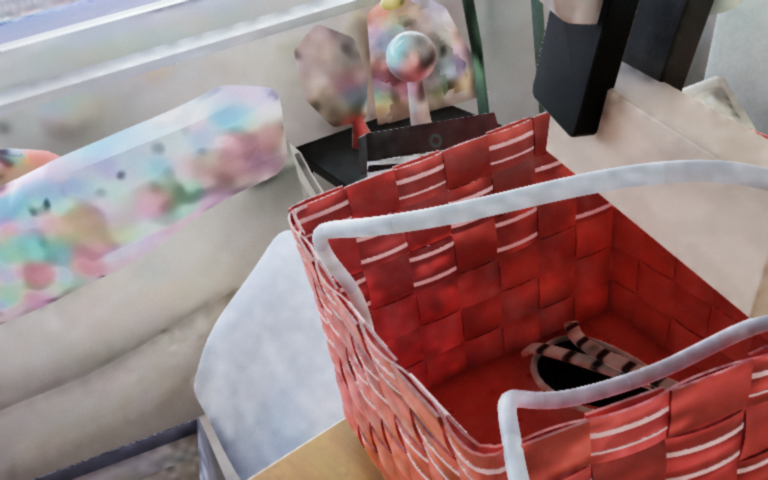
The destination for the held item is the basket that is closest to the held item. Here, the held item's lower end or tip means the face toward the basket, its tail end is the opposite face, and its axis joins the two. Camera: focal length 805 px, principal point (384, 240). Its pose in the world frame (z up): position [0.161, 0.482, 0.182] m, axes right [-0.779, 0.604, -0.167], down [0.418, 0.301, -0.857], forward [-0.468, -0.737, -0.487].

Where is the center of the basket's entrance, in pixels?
(577, 237)

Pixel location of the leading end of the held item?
(658, 215)

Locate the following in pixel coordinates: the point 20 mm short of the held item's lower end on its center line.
(676, 131)

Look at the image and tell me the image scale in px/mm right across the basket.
3.9

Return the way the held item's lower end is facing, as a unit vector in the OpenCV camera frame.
[-0.01, 0.85, 0.52]

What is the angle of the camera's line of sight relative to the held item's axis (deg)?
62°

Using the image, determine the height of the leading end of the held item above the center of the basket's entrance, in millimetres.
19 mm

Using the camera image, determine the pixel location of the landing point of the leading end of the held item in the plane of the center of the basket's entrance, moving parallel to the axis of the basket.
(658, 286)

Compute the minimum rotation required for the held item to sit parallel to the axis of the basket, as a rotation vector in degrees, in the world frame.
[8, 7, 0]

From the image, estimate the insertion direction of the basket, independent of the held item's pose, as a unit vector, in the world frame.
[0.00, 0.00, -1.00]

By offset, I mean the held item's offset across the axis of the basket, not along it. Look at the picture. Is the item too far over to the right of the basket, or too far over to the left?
right

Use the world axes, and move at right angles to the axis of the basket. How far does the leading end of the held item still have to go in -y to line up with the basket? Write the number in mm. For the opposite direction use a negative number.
29

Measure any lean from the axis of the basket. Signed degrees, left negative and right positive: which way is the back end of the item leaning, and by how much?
+10°

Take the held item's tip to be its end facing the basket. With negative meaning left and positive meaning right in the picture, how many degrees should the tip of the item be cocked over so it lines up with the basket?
10°

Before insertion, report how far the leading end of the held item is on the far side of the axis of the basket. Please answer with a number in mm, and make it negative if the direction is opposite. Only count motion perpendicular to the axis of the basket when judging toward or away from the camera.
-23

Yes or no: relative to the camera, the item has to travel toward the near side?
No
